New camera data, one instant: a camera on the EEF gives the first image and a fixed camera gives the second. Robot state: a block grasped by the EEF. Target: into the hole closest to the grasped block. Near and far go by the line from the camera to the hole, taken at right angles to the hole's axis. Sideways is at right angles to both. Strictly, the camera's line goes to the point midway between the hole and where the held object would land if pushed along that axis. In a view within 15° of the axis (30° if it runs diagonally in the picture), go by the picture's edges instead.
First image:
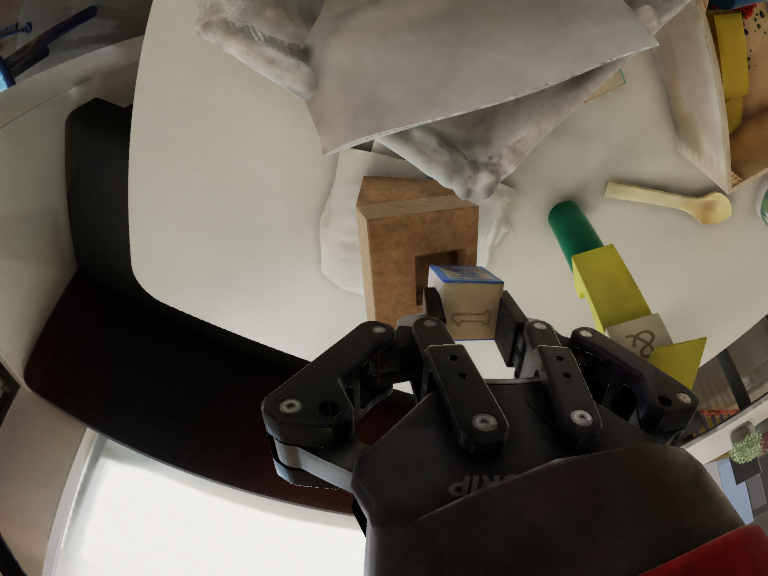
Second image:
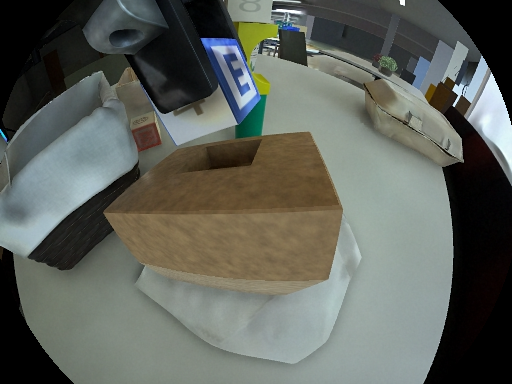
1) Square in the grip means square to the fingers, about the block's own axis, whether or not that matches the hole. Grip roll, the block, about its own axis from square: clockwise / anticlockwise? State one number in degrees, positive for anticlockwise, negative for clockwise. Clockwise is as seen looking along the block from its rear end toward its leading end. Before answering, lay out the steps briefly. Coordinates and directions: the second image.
Across its leading end, its midline runs from (194, 129) to (253, 108)
Square in the fingers, that would run from (193, 130) to (253, 108)
So it's rolled about 1° clockwise
Answer: -1

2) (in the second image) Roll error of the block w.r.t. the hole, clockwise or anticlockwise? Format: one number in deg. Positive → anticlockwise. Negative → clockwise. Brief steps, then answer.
Across its leading end, its midline runs from (194, 129) to (253, 108)
Matched to the hole, that would run from (191, 131) to (254, 107)
So it's rolled about 8° clockwise
Answer: -8

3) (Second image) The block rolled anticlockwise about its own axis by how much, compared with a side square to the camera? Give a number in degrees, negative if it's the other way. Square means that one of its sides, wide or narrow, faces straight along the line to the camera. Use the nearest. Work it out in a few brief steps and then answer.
Across its leading end, its midline runs from (194, 129) to (253, 108)
Square to the camera, that would run from (188, 136) to (253, 104)
So it's rolled about 31° clockwise
Answer: -31

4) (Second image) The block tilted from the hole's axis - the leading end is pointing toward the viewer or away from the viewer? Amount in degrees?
Away, 5°
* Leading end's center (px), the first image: (453, 292)
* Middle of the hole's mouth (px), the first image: (441, 277)
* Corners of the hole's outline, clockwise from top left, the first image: (414, 256), (466, 248), (464, 296), (416, 306)
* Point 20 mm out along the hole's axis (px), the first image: (456, 293)
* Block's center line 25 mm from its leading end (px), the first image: (468, 308)
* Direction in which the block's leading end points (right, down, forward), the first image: [-0.09, -0.30, 0.95]
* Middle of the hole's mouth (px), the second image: (222, 153)
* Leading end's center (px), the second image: (220, 119)
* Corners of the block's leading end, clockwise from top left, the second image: (175, 146), (208, 117), (261, 98), (240, 124)
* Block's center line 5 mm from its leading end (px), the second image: (215, 109)
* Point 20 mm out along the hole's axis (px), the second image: (211, 109)
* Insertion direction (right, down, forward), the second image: [0.16, 0.84, 0.52]
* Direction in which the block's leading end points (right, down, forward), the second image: [0.36, 0.72, 0.60]
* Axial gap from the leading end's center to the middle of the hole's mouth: 14.8 mm
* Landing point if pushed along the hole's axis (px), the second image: (228, 152)
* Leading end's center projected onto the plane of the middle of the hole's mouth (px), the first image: (442, 280)
